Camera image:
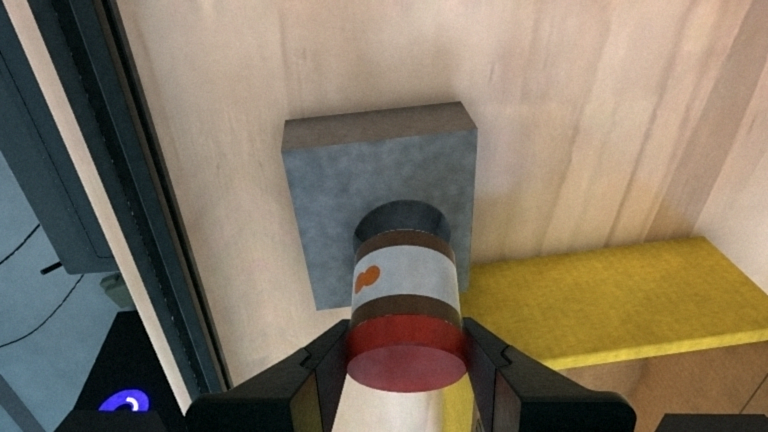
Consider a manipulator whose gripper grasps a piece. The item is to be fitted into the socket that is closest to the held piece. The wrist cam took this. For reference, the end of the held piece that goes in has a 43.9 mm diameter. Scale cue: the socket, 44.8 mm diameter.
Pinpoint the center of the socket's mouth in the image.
(402, 240)
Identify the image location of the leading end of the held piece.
(404, 257)
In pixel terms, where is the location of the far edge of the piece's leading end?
(412, 283)
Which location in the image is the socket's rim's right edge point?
(450, 229)
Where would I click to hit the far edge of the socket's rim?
(409, 275)
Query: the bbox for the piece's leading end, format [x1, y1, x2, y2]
[356, 226, 453, 283]
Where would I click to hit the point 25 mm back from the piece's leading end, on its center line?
(405, 307)
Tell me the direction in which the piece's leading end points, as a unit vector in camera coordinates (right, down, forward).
[0.02, -0.76, 0.65]
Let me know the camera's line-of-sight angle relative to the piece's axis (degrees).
54
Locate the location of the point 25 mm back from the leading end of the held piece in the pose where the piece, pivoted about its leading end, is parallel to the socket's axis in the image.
(413, 298)
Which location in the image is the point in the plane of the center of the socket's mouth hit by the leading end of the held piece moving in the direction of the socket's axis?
(402, 246)
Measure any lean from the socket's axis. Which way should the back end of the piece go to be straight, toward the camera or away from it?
Toward the camera, by 11°.
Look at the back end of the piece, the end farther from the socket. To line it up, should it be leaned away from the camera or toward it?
Toward it
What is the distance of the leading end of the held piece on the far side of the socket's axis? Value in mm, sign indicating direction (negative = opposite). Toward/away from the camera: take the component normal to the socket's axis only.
+3.3
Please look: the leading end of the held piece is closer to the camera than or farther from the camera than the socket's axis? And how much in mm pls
3.3 mm farther
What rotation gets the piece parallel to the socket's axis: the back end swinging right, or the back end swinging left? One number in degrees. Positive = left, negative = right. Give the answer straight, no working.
-10
